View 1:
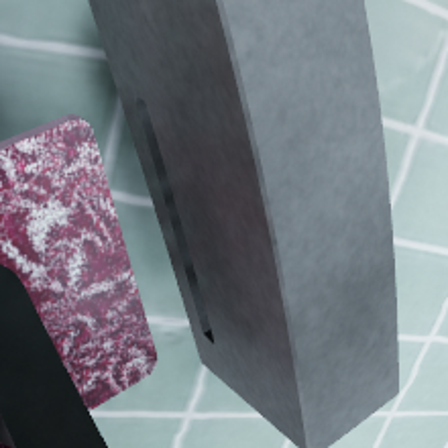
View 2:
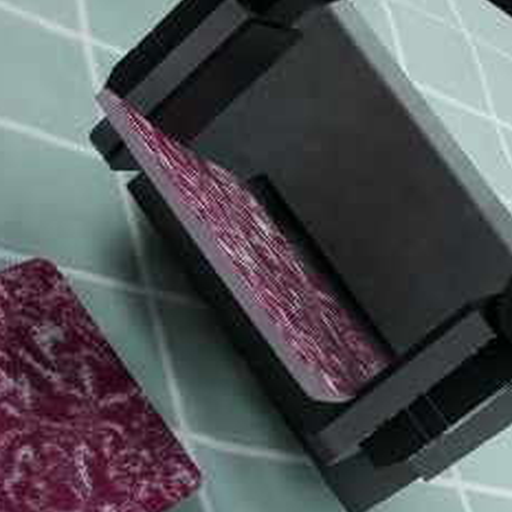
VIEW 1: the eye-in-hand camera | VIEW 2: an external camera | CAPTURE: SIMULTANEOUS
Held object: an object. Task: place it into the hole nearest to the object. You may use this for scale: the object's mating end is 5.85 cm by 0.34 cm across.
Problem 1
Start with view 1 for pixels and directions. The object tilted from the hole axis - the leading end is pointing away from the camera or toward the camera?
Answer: away

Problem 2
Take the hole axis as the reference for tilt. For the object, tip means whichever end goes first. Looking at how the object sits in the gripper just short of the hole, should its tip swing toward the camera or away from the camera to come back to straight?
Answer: Its tip should swing 10.7° toward the camera.

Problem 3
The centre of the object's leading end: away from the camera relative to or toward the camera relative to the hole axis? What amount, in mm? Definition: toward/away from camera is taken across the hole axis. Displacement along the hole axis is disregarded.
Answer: toward, 1.6 mm

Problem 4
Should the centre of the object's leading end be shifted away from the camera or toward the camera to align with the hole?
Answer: away

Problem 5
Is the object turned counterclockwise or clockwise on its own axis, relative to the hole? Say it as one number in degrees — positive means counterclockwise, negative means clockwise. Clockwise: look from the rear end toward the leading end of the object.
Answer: 3.4
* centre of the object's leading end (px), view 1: (125, 248)
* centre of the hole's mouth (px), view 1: (178, 230)
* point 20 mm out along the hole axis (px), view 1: (94, 275)
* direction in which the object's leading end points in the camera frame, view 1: [0.78, -0.46, 0.42]
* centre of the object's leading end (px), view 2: (315, 284)
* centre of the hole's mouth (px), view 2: (336, 290)
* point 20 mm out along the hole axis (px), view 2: (309, 299)
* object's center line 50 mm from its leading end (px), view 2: (259, 261)
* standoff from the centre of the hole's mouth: 12.2 mm
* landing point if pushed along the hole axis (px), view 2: (331, 279)
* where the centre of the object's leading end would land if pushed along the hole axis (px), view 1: (176, 221)

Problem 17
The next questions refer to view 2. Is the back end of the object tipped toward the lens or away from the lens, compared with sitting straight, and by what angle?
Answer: Toward the lens, 7.6°

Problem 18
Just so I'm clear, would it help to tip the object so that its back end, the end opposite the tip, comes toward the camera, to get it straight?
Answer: No
